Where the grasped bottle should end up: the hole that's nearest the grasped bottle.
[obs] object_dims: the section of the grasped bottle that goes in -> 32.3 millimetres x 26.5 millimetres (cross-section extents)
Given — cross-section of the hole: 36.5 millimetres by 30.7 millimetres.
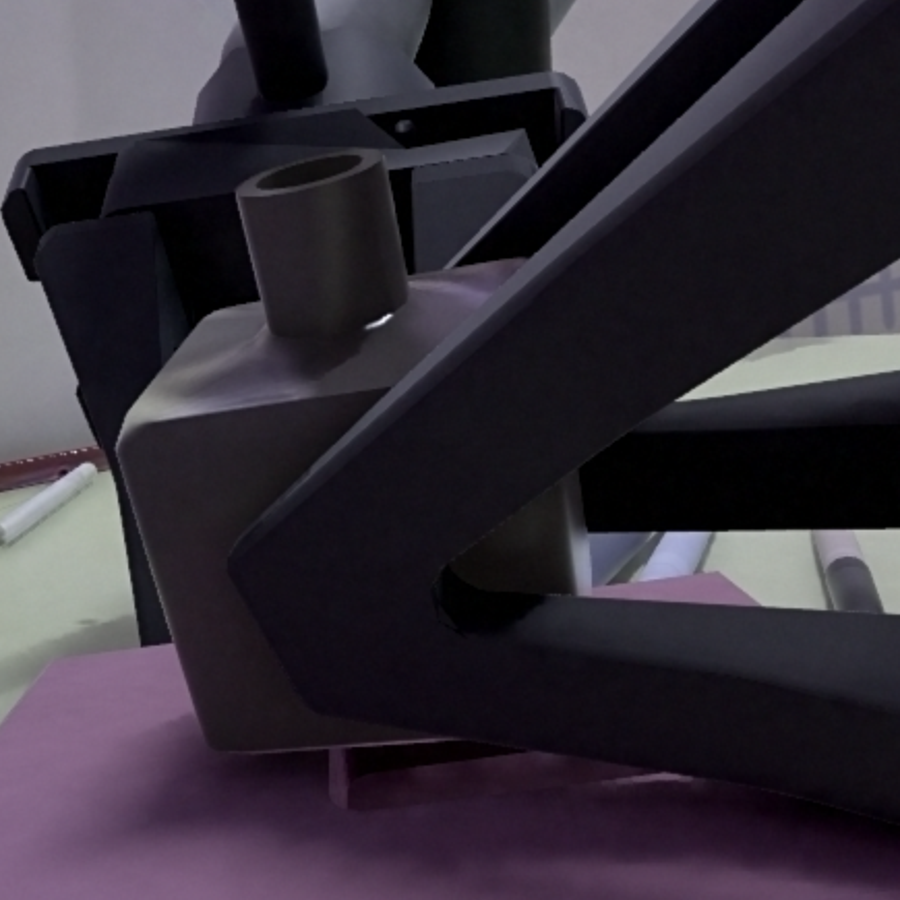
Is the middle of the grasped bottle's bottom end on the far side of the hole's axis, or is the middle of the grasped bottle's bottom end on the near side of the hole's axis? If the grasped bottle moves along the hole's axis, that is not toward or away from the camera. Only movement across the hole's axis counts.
far side

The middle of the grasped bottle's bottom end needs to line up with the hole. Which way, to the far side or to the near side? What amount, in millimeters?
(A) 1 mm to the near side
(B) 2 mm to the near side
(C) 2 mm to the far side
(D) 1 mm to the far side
B

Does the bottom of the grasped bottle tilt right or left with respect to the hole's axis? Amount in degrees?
right, 5°

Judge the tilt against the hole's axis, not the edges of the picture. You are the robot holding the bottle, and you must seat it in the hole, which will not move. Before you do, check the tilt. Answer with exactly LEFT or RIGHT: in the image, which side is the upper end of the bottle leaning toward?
LEFT

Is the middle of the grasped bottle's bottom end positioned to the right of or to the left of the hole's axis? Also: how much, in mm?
left, 11 mm

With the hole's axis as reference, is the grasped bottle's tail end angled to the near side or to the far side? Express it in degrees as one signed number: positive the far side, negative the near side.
-15

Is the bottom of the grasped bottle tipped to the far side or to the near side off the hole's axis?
far side

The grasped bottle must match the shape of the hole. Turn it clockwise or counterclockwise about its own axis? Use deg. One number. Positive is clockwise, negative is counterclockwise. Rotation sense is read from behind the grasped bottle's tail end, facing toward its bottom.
-14

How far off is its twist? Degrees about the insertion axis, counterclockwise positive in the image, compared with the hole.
-14

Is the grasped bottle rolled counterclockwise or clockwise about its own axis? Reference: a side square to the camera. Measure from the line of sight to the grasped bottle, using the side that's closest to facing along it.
clockwise
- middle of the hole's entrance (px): (541, 707)
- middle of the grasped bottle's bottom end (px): (412, 657)
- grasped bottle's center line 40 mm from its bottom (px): (302, 215)
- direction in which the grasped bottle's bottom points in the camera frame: [0.23, 0.90, 0.36]
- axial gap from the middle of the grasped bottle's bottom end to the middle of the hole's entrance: 5 mm
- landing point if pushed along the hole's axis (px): (419, 710)
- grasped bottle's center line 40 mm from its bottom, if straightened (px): (350, 198)
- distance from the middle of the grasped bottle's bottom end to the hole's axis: 11 mm
